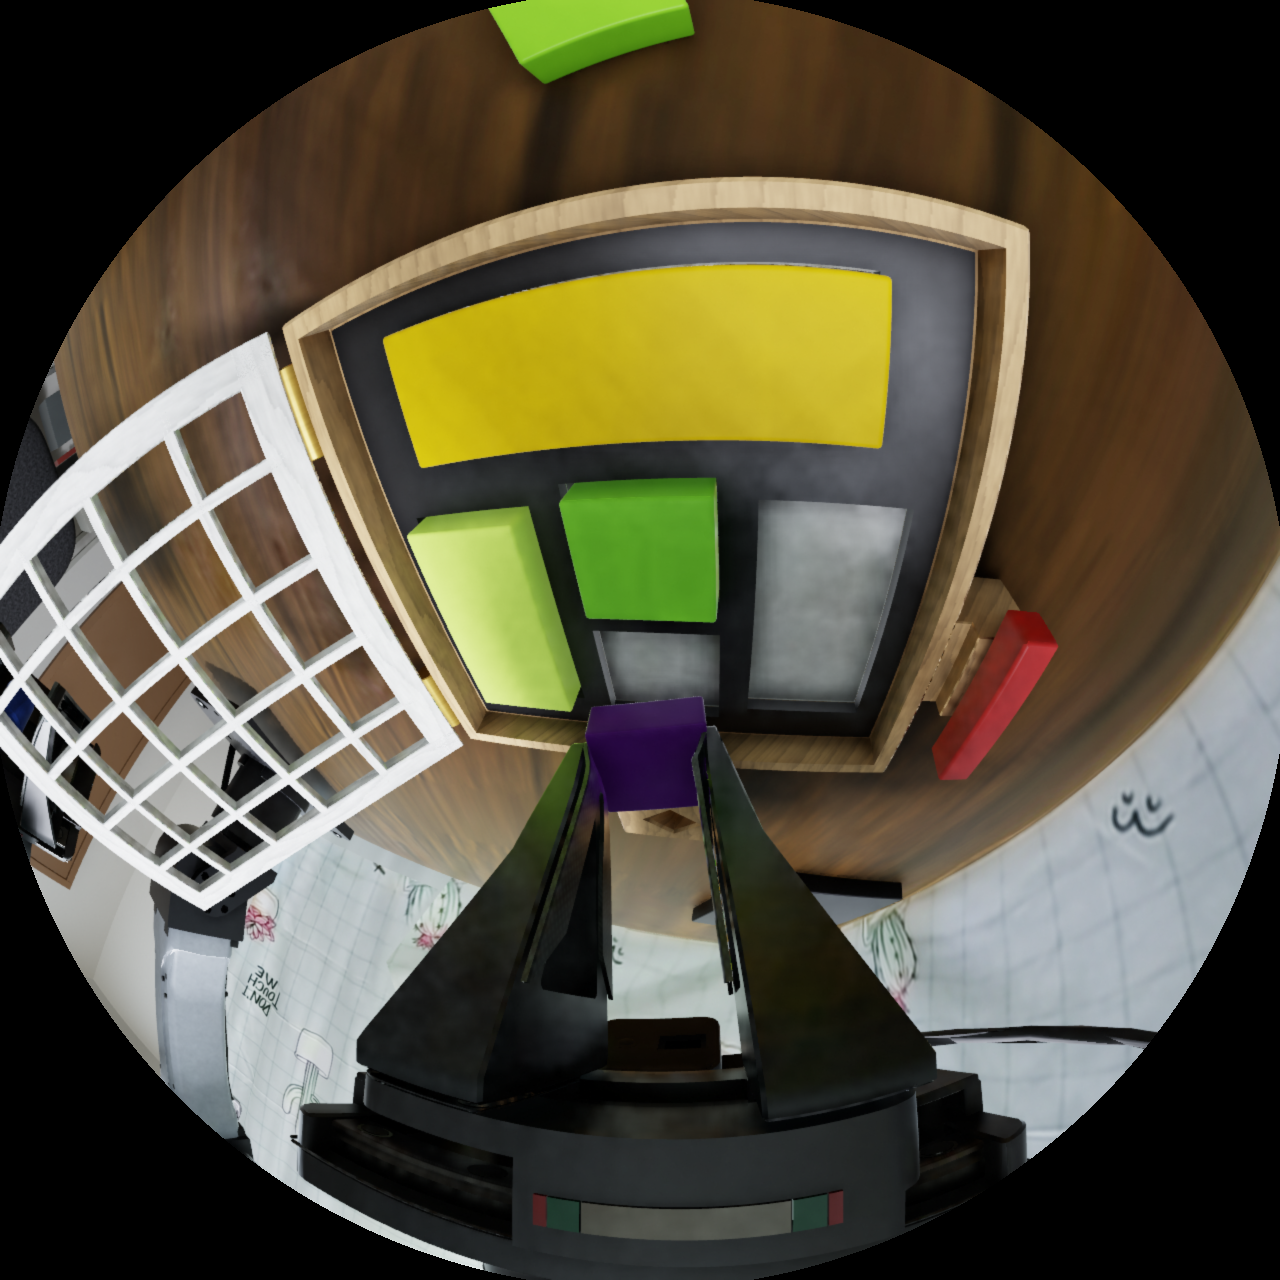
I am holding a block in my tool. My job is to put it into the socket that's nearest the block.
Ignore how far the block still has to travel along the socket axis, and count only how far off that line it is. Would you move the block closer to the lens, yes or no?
Yes
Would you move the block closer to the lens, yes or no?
Yes
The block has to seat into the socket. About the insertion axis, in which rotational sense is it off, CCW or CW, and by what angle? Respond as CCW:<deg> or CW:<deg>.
CCW:4
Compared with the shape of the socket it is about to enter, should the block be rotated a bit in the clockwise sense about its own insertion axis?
Yes
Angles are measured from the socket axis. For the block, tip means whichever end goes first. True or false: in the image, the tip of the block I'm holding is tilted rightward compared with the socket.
False
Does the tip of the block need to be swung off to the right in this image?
Yes.
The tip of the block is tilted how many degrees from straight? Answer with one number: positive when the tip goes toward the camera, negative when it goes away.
-16°
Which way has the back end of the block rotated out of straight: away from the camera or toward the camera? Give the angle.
Toward the camera, 16°
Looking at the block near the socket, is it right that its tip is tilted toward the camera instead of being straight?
No
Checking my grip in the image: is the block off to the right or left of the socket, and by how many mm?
Right, 2 mm
